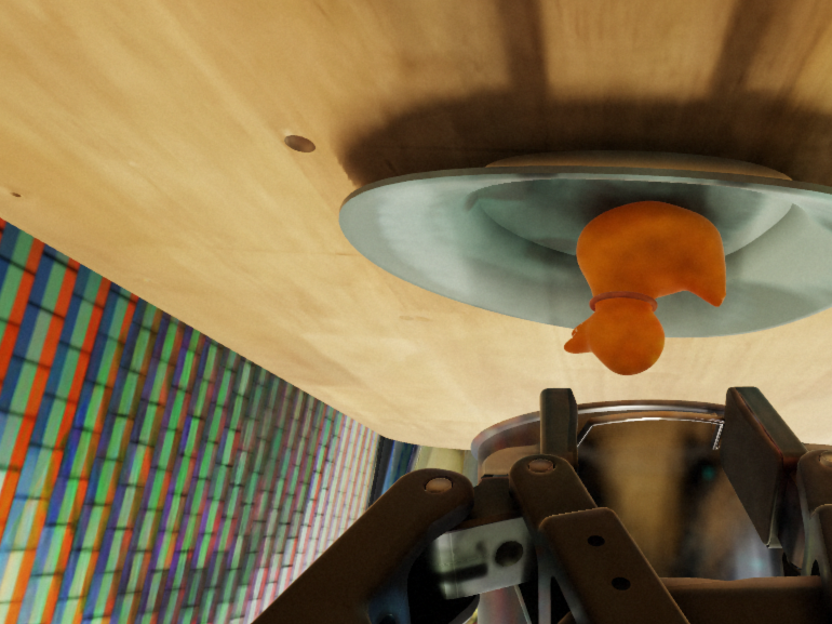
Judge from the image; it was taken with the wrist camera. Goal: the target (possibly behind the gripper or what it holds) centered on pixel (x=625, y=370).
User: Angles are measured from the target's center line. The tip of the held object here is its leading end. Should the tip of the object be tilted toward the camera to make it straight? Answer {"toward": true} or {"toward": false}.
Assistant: {"toward": true}
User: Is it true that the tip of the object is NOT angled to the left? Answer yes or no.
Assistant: no
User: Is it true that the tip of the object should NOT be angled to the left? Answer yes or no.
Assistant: yes
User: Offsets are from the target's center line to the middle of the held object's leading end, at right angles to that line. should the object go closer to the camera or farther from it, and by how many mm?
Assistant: closer to the camera, 6.2 mm
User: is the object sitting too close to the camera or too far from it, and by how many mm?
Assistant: too far from the camera, 6.2 mm
